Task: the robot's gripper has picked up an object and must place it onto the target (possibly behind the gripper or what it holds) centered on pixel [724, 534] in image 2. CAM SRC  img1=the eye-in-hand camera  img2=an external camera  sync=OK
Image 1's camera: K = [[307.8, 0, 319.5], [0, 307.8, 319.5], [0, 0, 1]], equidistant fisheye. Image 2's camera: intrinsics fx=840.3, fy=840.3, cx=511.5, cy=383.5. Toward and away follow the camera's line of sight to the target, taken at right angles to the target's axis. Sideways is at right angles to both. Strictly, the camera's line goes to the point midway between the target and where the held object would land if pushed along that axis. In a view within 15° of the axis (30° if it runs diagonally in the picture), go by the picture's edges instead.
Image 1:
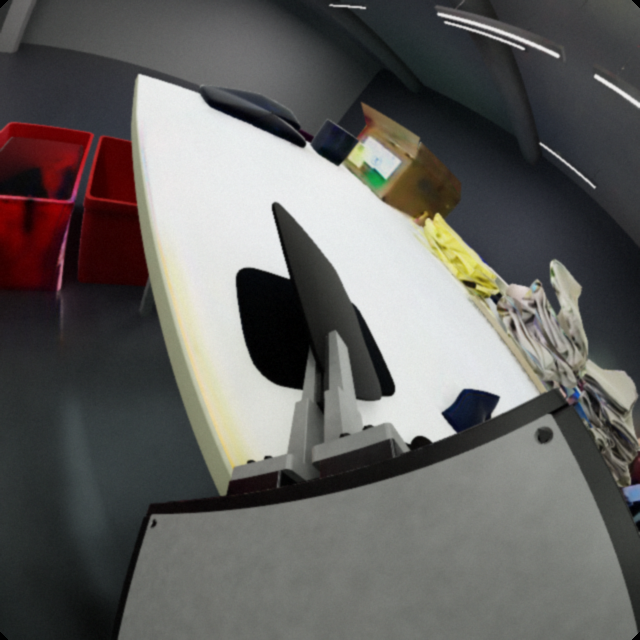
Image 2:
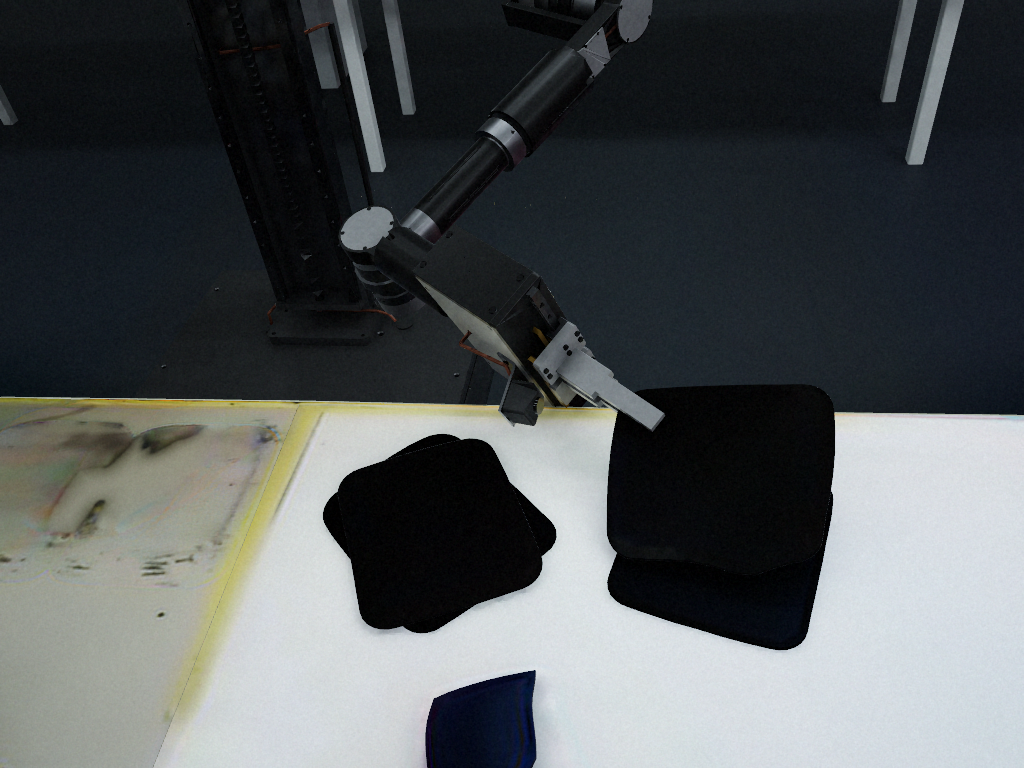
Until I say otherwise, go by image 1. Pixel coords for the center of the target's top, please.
[319, 330]
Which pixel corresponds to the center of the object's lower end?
[332, 308]
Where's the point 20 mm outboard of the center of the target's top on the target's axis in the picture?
[334, 313]
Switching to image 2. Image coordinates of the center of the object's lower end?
[716, 474]
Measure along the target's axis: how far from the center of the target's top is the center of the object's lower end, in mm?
33.0 mm
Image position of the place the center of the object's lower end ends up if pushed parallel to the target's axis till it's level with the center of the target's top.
[712, 510]
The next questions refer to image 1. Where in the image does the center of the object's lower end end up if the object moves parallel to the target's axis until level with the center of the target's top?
[306, 337]
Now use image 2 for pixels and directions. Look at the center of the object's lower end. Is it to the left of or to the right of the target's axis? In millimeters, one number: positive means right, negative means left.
-8.9
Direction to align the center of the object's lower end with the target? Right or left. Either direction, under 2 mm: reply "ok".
Right
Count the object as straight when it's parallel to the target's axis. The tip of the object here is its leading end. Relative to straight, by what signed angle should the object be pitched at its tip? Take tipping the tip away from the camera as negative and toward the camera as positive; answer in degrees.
+24°
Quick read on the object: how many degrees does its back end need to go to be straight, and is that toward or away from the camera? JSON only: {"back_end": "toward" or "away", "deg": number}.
{"back_end": "away", "deg": 24}
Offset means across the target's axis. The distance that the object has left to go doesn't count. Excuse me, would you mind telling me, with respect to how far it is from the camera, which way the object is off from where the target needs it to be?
Too far from the camera
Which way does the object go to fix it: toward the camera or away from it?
Toward the camera, 18.0 mm.
